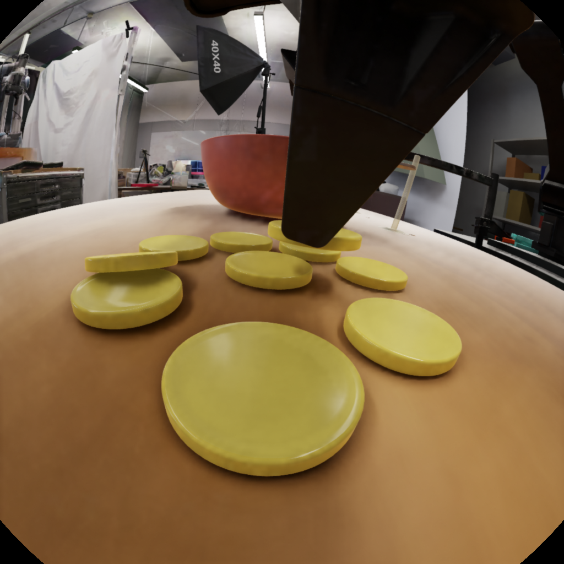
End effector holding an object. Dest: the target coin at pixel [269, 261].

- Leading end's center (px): (314, 239)
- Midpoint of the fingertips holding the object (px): (305, 234)
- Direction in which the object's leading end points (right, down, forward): [-0.12, 0.93, 0.34]
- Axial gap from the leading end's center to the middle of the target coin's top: 10 mm
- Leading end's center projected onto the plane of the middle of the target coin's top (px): (309, 269)
